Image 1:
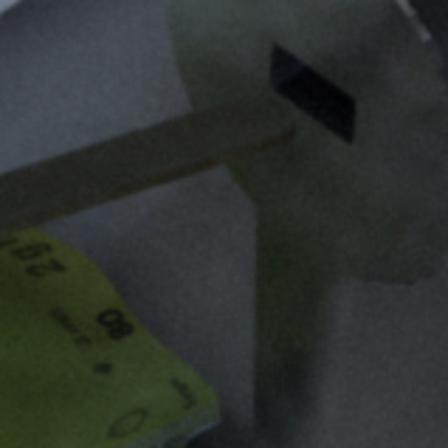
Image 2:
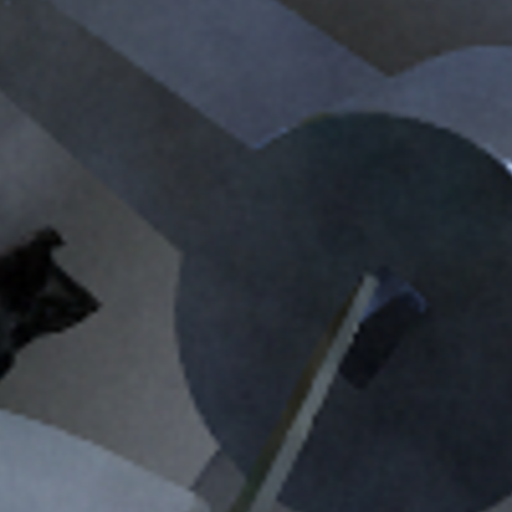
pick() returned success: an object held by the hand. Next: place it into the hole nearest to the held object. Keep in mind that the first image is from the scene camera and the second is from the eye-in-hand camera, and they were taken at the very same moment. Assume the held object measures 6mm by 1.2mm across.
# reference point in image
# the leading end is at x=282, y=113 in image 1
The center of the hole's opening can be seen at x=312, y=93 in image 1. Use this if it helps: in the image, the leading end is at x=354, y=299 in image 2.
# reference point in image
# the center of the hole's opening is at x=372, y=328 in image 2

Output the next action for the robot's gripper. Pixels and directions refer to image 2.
Tilt the object's rear end 12° to the left, pivoting on its leading end. Shift the object 0.3 cm toward the bottom of the picture. Then push it straight in.
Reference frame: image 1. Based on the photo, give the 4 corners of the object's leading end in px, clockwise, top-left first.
x=262, y=88, x=306, y=126, x=303, y=138, x=260, y=100
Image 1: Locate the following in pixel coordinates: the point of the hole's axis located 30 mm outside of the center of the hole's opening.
x=45, y=256
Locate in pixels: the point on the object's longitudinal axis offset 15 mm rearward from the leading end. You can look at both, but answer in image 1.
x=144, y=158
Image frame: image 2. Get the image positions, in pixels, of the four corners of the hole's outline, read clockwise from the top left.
x=381, y=263, x=429, y=301, x=362, y=393, x=315, y=354
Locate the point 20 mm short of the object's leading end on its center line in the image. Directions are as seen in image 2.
x=318, y=374
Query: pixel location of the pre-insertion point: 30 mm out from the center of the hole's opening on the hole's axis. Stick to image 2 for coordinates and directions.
x=232, y=433
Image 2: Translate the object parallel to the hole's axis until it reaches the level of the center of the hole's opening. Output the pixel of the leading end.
x=361, y=294
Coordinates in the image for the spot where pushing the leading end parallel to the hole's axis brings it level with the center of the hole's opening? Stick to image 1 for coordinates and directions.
x=296, y=104
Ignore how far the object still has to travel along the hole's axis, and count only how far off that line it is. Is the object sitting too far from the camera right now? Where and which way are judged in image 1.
Yes
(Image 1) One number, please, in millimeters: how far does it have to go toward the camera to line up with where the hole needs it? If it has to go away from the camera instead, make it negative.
+3 mm
